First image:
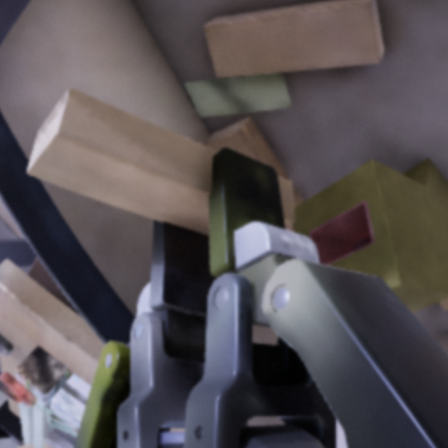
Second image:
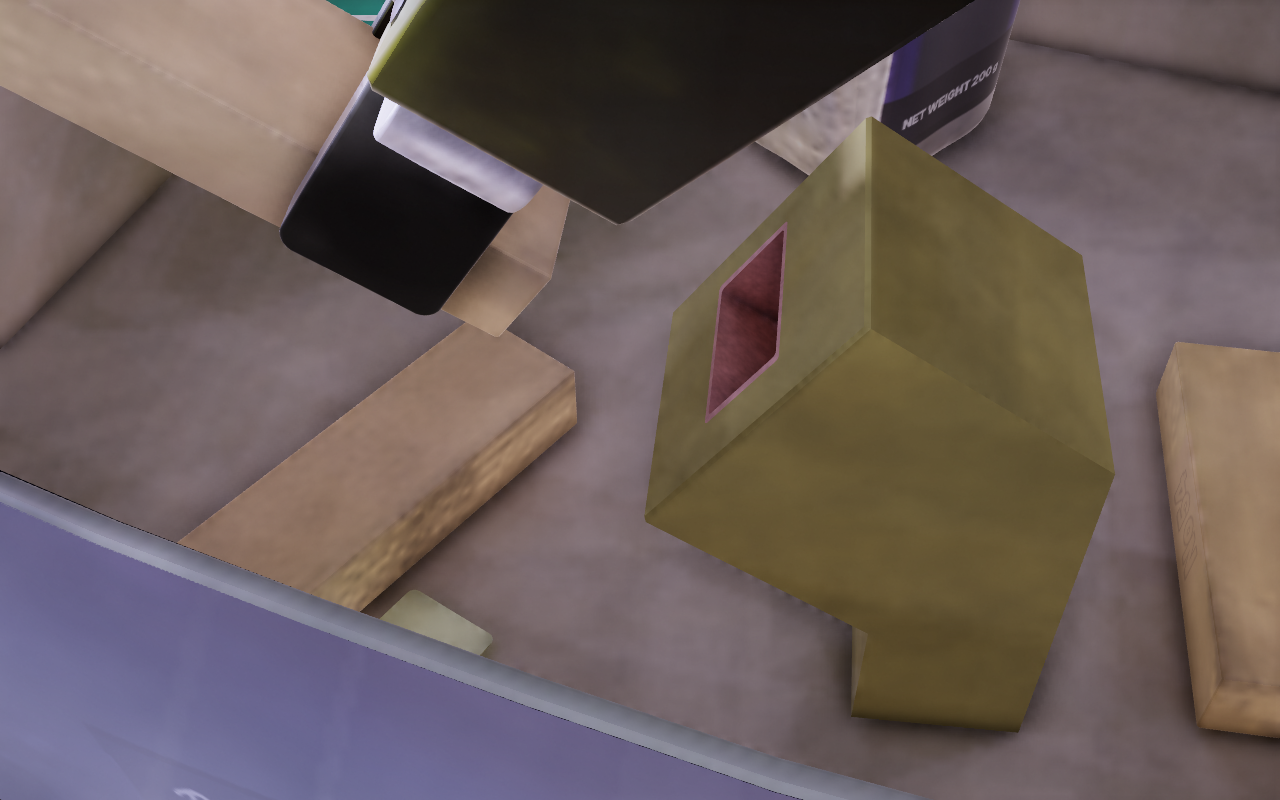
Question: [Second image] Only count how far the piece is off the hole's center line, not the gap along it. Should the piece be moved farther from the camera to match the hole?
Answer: Yes
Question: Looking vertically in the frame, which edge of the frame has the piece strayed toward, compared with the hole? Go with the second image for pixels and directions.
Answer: The bottom edge
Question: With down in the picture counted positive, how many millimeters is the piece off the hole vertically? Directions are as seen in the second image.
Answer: 4.6 mm
